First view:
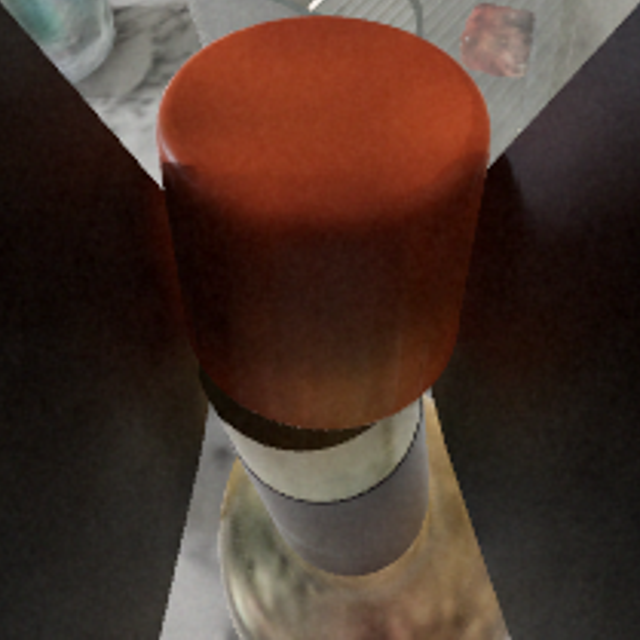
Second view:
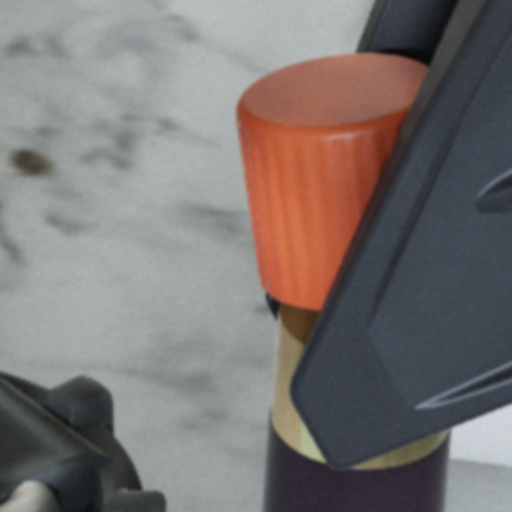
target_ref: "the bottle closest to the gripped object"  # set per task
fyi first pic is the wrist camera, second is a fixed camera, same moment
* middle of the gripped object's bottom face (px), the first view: (318,294)
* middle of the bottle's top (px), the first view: (301,328)
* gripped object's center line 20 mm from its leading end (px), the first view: (320,116)
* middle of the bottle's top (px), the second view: (368,313)
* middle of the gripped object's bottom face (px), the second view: (363,265)
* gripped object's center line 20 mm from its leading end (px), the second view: (340,104)
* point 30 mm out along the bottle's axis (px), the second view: (385,82)
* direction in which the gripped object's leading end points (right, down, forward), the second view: [0.08, 0.90, 0.42]
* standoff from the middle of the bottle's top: 5 mm
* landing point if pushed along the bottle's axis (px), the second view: (360,303)
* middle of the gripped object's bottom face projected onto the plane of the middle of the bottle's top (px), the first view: (325,320)
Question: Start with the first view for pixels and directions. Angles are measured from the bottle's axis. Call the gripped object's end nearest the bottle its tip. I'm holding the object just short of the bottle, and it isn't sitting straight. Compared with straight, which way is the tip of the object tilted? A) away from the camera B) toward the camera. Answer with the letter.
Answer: B
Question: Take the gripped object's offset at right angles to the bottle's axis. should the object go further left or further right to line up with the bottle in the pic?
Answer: further left
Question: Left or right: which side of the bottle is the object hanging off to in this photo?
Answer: right
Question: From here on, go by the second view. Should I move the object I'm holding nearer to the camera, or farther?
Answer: I should move it nearer.
